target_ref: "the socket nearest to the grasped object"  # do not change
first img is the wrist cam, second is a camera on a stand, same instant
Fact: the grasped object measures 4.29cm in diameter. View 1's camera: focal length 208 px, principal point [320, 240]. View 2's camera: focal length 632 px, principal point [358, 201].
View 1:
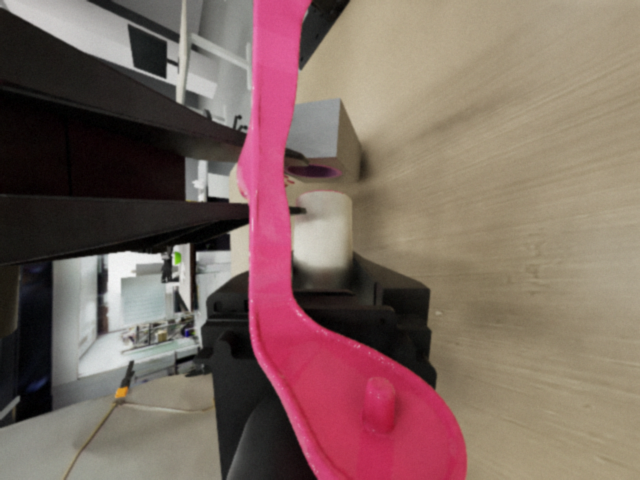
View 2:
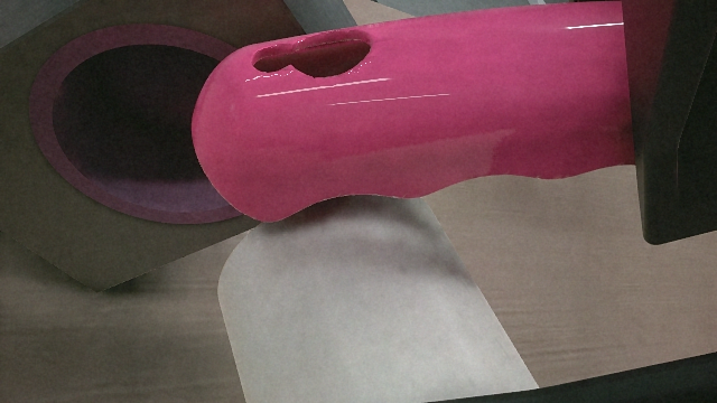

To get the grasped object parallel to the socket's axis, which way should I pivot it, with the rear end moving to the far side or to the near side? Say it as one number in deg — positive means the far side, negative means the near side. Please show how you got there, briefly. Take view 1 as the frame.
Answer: If it were straight, the grasped object would be seen about 84° from end-on
It's seen about 68° from end-on
Its rear end leans 84 - 68 = 16° to the near side, so its leading end points to the far side
Answer: 16
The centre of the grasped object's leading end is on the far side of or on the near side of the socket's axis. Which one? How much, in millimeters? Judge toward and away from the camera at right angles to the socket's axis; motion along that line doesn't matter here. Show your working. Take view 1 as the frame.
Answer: View 1: leading end at [323, 201], socket at [312, 171]
View 2: leading end at [329, 262], socket at [170, 138]
Let g be the gap along the axis, d the offset away from view 1's camera, and s the offset to the right in view 1
s ≈ 11.1 mm
In view 1 it looks 20.7 mm out along the axis: 0.98 g + 0.22 d - 0.01 s = 20.7
In view 2 it looks 32.7 mm across the axis (right is positive): -0.89 d + 0.45 s = 32.7
Solving: g = 28.2 mm, d = -31.1 mm
Answer: Near side, 31.1 mm
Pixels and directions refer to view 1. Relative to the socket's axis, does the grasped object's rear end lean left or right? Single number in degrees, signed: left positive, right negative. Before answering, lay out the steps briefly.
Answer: Leading end at [323, 201]
50 mm back along its center line: [322, 265]
If it were straight, that would be at [319, 264]
The difference has a component of 2.7 px right
At about 1.31 px/mm, that's 2.7 / 1.31 = 2.1 mm
Its rear end leans asin(2.1 / 50) = 2° that way, so its leading end points left
Answer: -2
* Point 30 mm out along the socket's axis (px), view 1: [310, 205]
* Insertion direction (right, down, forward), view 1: [0.07, -0.99, -0.09]
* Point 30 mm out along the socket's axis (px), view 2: [147, 252]
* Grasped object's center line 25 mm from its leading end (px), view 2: [379, 376]
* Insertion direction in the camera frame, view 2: [-0.06, -0.73, 0.68]
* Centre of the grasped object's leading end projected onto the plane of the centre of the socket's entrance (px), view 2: [325, 158]
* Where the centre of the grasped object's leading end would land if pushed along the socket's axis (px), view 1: [326, 163]
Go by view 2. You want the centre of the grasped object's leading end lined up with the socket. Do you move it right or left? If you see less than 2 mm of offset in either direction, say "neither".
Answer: Left
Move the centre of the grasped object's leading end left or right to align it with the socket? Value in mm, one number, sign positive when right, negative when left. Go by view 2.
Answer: -32.9
